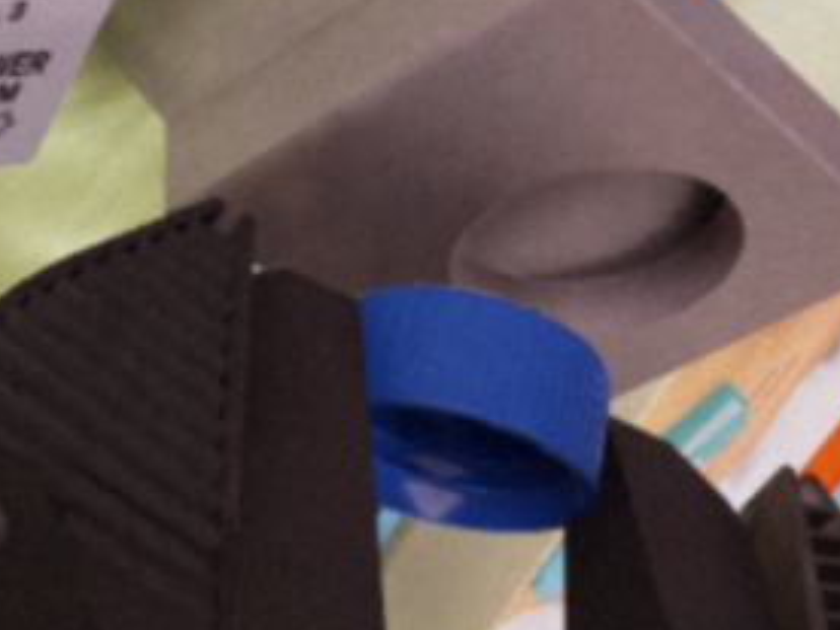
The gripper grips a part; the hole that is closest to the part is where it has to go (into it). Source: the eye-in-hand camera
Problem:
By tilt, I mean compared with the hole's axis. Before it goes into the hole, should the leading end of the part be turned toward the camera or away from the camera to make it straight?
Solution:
away

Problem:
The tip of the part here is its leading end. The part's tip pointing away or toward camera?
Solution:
toward

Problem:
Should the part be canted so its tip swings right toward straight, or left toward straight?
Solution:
Left

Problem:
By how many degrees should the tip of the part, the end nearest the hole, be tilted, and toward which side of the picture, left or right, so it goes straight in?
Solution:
18.5° to the left

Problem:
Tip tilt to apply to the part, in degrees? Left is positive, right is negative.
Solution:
+18.5°

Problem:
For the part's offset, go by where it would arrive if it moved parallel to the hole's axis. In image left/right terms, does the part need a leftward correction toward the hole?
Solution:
No

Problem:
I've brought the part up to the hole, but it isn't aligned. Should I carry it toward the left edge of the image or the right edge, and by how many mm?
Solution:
The right edge, 15 mm

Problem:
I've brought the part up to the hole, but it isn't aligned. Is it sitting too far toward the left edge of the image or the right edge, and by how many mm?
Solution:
The left edge, 15 mm

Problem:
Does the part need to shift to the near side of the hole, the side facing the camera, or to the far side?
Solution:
far

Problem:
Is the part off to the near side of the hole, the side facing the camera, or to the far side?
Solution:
near

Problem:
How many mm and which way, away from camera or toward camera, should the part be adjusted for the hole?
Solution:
4 mm away from the camera.
